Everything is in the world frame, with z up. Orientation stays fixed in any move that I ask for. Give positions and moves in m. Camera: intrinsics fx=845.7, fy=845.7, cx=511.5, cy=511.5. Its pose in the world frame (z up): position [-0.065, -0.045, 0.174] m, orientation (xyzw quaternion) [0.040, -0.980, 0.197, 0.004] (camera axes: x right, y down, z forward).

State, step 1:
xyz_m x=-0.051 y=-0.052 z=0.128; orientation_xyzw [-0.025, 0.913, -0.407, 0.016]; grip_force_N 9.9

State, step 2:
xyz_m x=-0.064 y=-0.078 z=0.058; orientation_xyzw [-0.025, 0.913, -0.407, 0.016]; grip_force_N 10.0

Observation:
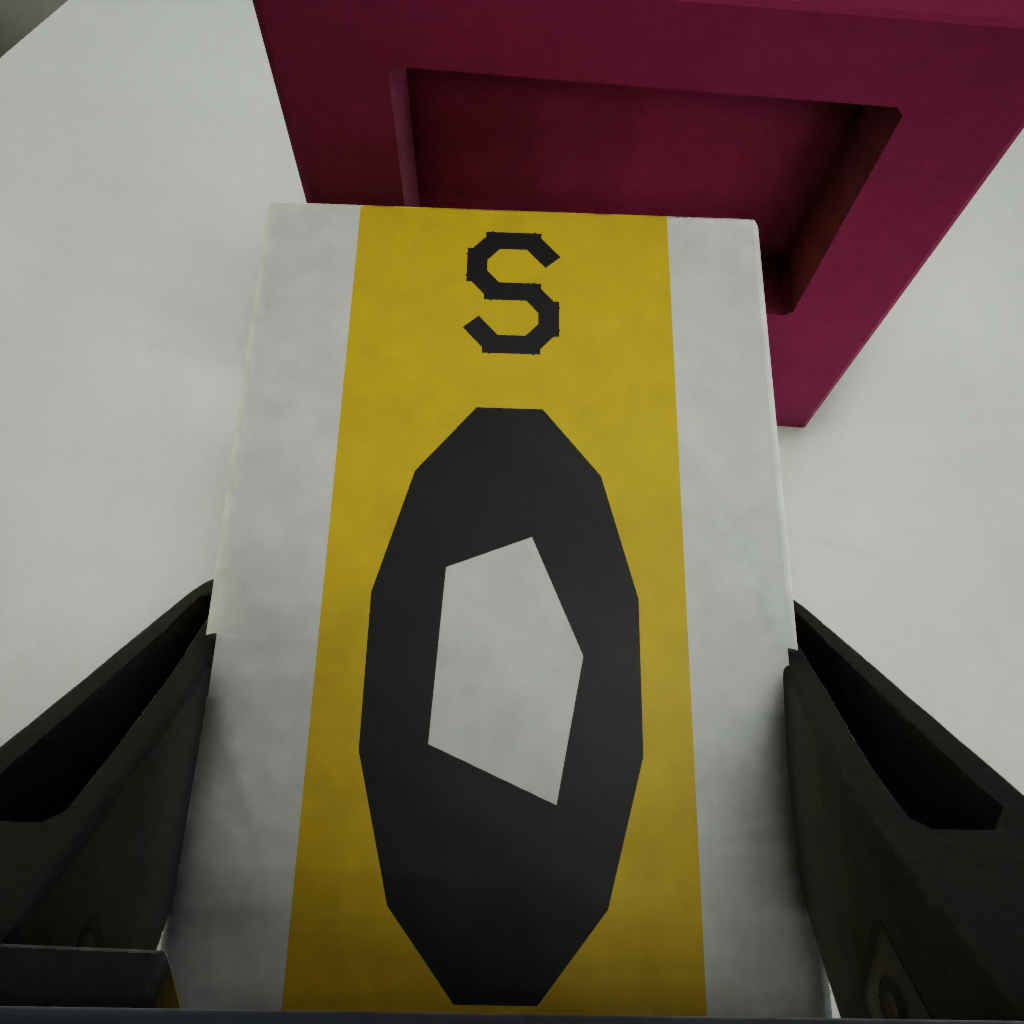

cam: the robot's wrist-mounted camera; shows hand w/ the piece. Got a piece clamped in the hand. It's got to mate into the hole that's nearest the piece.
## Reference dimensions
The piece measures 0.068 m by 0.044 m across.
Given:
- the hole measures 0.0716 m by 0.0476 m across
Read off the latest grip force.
10.0 N
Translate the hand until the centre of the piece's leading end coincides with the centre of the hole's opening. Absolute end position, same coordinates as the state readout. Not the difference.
x=-0.081 y=-0.093 z=0.063
